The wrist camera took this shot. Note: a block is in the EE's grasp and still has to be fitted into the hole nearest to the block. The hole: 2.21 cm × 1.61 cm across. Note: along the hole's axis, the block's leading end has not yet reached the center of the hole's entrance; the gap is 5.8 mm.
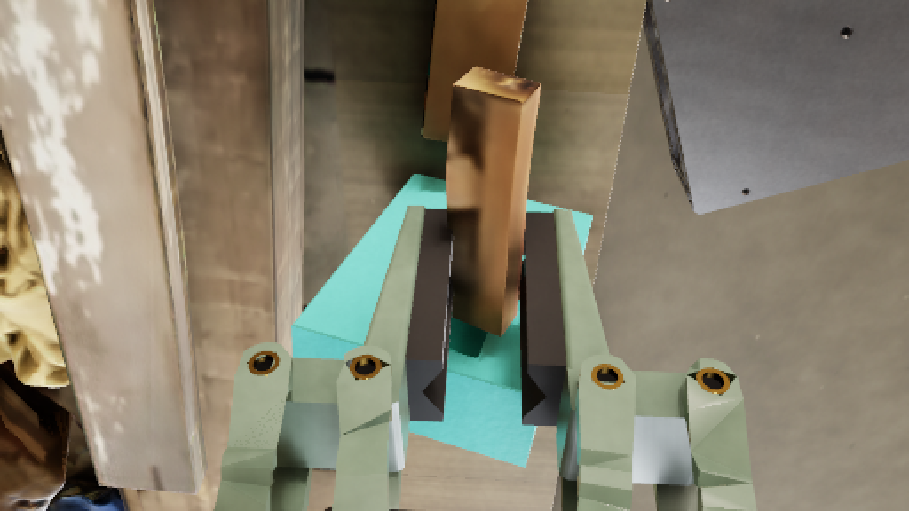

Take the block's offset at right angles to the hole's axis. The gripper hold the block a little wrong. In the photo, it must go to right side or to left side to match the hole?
Left side

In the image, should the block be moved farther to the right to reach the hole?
No

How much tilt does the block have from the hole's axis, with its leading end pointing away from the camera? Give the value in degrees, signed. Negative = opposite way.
+8

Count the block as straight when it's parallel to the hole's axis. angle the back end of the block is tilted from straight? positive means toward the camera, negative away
+8°

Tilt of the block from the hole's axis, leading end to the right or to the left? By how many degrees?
right, 5 deg

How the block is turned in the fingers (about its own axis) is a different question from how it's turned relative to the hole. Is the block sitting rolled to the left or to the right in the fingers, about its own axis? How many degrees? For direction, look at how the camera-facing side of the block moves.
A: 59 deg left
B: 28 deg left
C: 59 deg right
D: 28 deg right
B

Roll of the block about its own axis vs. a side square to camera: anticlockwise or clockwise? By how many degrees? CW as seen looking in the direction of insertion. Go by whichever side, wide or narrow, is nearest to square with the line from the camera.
clockwise, 28 deg

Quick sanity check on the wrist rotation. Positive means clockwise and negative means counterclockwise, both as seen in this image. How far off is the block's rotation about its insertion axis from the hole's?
14°

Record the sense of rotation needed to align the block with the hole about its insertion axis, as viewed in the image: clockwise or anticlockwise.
anticlockwise

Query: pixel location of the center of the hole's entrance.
(447, 329)

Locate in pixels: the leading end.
(484, 316)

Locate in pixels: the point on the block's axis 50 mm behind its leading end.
(490, 167)

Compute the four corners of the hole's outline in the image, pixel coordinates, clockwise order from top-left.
(420, 303), (492, 323), (477, 358), (401, 337)

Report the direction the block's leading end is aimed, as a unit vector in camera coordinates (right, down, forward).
[0.00, 0.75, 0.67]

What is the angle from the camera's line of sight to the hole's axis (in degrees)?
50 deg

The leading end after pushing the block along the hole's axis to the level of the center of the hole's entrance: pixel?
(482, 332)
